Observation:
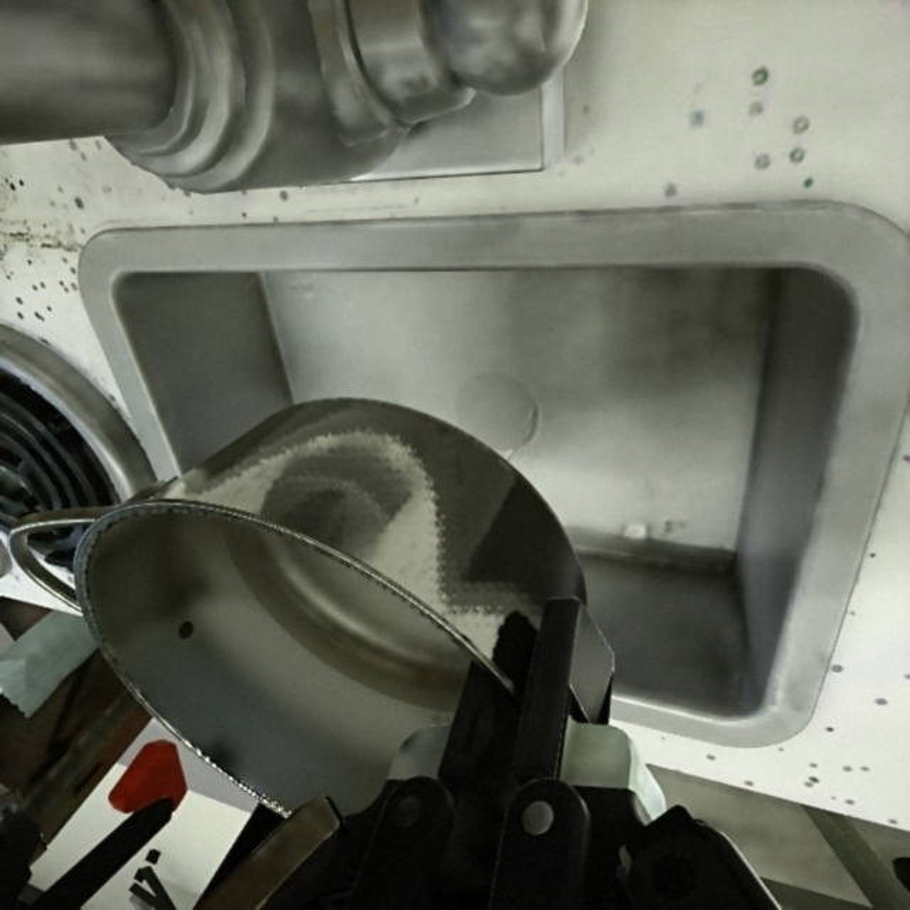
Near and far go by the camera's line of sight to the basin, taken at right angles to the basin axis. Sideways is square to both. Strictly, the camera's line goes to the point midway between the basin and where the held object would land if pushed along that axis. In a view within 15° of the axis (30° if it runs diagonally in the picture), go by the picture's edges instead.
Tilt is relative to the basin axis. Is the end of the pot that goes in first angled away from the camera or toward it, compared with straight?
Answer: toward

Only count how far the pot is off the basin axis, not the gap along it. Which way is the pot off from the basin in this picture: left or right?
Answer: right

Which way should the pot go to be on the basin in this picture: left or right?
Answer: left

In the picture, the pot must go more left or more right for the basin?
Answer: More left
